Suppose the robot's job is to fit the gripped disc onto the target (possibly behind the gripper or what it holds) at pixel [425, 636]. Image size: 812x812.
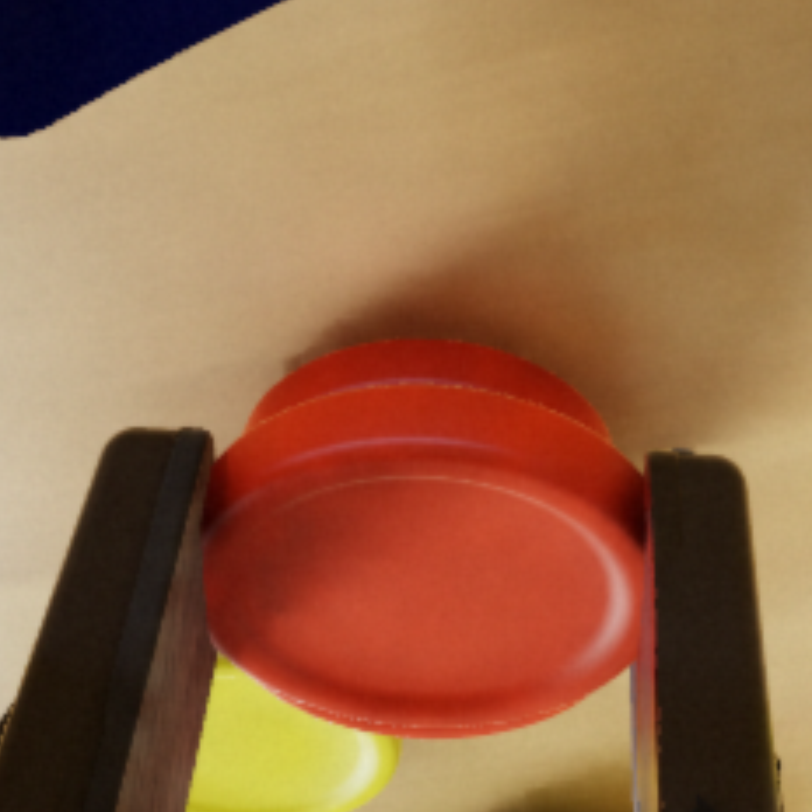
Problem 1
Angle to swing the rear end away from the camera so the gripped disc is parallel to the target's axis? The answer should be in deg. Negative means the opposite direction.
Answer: 0

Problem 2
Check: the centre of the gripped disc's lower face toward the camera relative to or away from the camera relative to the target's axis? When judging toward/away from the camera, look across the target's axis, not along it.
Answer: Toward

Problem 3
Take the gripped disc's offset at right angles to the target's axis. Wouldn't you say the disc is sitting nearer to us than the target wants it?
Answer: Yes

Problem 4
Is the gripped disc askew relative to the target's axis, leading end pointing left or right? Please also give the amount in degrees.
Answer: 0°

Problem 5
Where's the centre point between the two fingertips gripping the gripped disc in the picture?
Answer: x=432, y=542

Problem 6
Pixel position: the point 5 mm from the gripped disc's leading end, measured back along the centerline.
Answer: x=425, y=595

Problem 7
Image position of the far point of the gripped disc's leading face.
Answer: x=421, y=661

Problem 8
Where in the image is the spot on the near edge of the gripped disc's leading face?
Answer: x=443, y=376

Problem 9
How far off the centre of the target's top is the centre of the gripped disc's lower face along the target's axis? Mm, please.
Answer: 4.3 mm

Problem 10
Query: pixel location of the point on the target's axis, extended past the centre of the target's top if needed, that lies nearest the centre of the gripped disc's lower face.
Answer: x=421, y=687

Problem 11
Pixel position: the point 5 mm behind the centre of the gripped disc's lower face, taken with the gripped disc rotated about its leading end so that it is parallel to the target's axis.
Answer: x=426, y=595

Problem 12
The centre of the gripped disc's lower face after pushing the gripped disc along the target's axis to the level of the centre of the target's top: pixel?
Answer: x=435, y=479

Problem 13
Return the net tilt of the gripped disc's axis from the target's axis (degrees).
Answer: 0°
